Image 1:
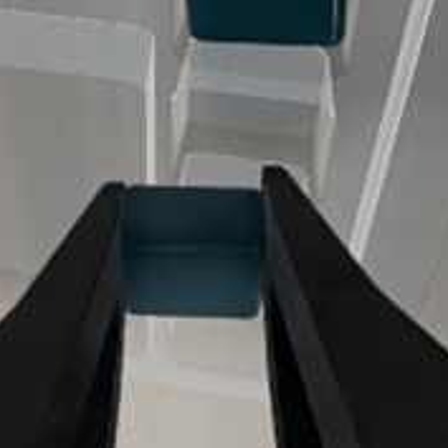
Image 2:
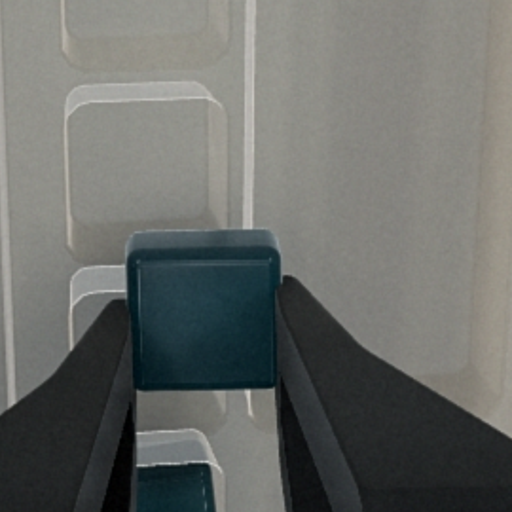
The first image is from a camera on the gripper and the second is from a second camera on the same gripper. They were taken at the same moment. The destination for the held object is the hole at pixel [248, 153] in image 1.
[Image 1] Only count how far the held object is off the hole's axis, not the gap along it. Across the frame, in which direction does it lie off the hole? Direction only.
left
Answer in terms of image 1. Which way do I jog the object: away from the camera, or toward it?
toward
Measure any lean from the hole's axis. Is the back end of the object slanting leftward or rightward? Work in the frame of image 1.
It slants rightward.
